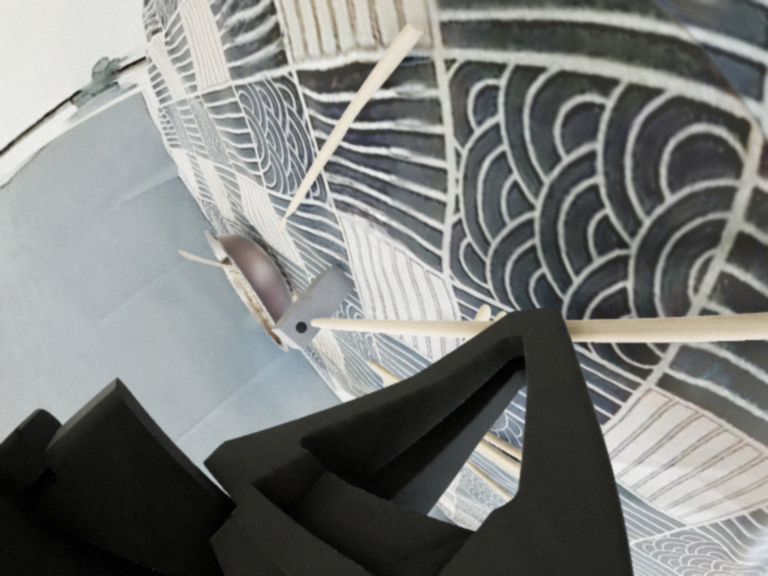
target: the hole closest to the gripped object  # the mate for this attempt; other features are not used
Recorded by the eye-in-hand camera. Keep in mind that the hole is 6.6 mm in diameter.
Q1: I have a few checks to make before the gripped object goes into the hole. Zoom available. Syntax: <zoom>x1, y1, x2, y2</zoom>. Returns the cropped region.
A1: <zoom>250, 260, 350, 360</zoom>
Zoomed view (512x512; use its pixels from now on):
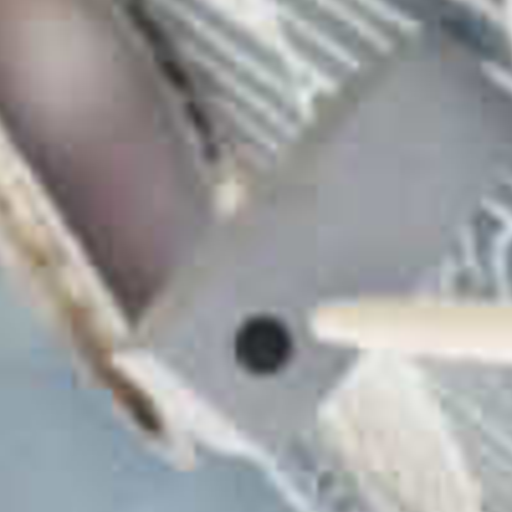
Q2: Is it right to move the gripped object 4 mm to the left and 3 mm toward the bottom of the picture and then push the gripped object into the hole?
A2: No. Swing the gripped object's rear end 12.6° to the left and 3.2° toward the top of the picture, pivoting on its leading end. Then make that move, and push it straight in.
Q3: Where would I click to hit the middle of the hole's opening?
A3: (263,346)
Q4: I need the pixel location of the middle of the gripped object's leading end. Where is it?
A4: (324,320)
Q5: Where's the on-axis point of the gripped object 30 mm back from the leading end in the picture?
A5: (469,329)
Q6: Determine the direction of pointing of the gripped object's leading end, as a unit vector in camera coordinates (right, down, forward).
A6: [-0.61, 0.06, 0.79]
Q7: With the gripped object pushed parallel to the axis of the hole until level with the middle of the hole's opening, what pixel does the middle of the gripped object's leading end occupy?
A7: (303,324)
